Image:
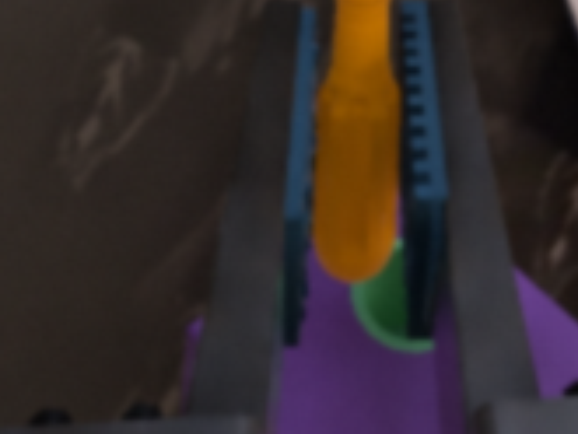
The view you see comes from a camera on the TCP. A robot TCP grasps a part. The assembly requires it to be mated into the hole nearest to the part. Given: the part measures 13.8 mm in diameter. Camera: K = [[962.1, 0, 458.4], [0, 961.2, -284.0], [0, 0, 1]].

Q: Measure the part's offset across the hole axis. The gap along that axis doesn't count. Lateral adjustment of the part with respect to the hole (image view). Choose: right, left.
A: Right

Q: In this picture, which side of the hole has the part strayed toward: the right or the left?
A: It has strayed toward the left.

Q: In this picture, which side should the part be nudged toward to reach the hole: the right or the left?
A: It should be nudged toward the right.

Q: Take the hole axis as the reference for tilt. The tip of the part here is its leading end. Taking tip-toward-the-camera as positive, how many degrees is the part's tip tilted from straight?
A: 6 degrees

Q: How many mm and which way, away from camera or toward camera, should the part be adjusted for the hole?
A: 5.5 mm away from the camera.

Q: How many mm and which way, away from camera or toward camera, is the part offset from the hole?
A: 5.5 mm toward the camera.

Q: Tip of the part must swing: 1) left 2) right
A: 1

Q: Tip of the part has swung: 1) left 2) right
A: 2

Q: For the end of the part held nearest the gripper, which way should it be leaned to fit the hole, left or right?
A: right
